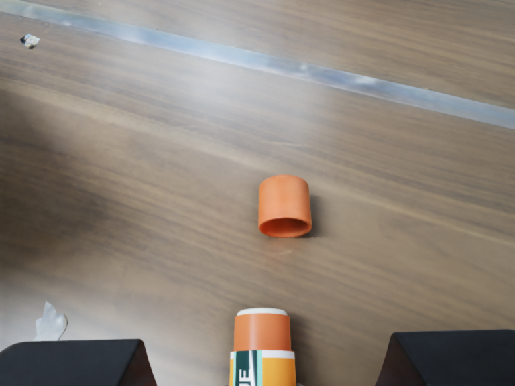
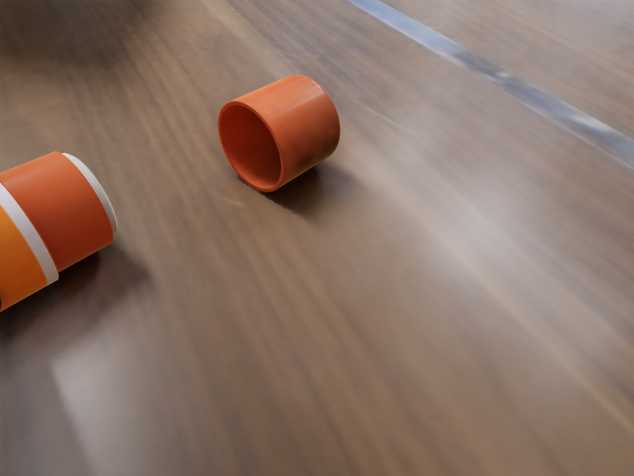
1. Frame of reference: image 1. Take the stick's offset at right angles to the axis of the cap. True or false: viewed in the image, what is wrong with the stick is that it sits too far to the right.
False
